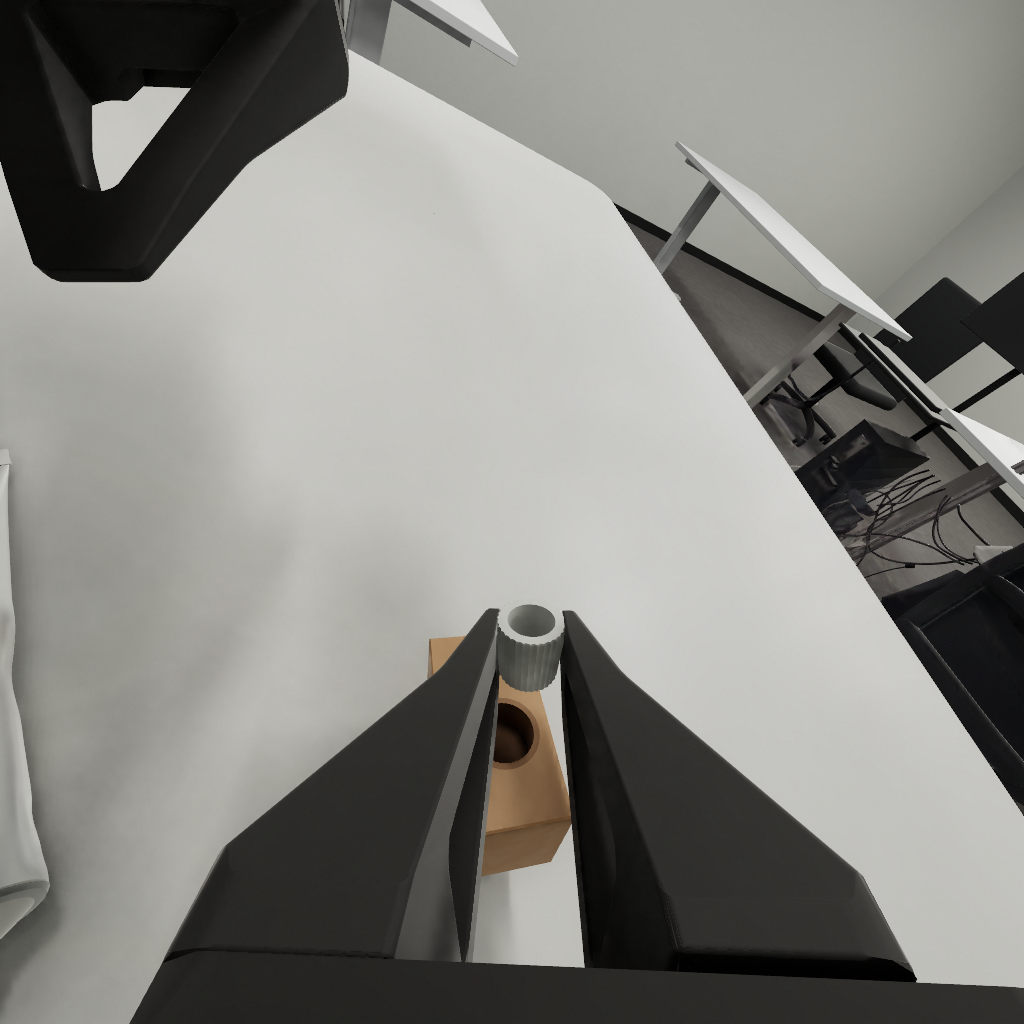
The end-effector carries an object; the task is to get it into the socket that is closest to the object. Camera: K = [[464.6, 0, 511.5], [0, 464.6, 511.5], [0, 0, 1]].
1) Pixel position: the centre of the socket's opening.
[503, 731]

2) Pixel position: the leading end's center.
[527, 670]

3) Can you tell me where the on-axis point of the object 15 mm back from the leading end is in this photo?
[531, 623]

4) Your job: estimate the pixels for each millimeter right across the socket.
3.7

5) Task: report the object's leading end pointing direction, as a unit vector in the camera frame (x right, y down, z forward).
[-0.04, 0.88, 0.47]

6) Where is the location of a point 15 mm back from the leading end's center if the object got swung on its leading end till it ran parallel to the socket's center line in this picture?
[537, 631]

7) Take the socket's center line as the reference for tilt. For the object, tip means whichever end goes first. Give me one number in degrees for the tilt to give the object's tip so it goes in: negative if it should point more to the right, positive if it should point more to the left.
+7.4°

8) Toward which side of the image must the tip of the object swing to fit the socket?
Left

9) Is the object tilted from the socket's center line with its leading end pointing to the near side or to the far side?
near side

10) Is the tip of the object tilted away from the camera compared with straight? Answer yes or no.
no

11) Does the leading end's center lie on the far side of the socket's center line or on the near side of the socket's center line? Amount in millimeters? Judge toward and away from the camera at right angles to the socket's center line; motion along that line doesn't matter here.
far side, 3.6 mm

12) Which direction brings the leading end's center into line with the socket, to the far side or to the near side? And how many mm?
near side, 3.6 mm

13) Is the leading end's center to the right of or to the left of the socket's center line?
right

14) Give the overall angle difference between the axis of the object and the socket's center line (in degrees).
10.4°
